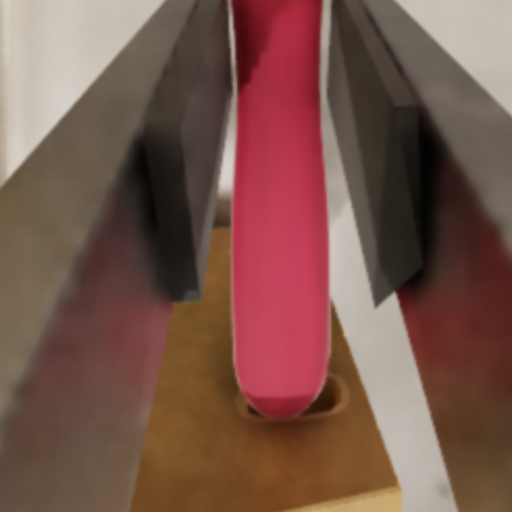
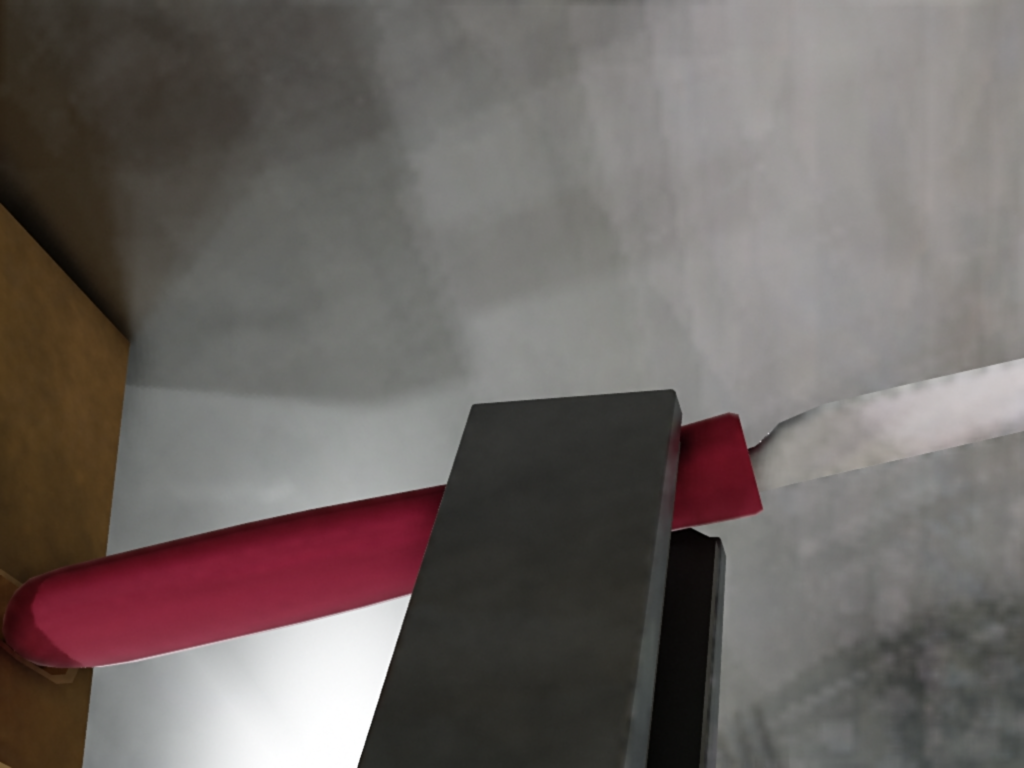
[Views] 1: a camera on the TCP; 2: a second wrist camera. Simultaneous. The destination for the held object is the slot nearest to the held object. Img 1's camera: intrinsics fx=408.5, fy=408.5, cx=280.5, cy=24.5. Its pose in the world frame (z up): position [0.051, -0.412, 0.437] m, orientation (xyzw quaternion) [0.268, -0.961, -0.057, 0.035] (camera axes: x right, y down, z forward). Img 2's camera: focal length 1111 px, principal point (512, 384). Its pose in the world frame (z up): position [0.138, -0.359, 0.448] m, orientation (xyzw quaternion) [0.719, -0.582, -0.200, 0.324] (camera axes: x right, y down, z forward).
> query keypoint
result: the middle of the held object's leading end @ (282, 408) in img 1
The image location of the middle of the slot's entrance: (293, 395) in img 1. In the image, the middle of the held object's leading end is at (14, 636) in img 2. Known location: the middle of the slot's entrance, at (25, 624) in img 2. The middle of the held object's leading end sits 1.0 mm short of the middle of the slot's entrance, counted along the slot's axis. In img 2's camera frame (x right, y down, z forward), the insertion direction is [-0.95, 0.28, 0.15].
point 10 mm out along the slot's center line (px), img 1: (293, 356)
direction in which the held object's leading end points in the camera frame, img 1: [0.01, 0.98, 0.18]
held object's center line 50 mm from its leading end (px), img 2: (358, 556)
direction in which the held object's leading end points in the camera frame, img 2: [-0.95, 0.24, 0.19]
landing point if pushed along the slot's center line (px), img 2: (8, 637)
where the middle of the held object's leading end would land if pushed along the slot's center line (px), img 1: (282, 412)
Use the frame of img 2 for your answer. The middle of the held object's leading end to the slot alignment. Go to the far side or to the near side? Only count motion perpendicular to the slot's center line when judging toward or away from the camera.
far side
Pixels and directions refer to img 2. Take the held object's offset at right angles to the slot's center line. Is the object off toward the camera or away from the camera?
toward the camera
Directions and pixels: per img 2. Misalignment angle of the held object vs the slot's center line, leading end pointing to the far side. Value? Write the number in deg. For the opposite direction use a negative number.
+2
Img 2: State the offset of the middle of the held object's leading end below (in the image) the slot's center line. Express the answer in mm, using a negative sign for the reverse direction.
+1.1
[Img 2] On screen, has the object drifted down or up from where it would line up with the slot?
Down
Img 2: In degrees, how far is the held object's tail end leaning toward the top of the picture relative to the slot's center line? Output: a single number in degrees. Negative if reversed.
-2
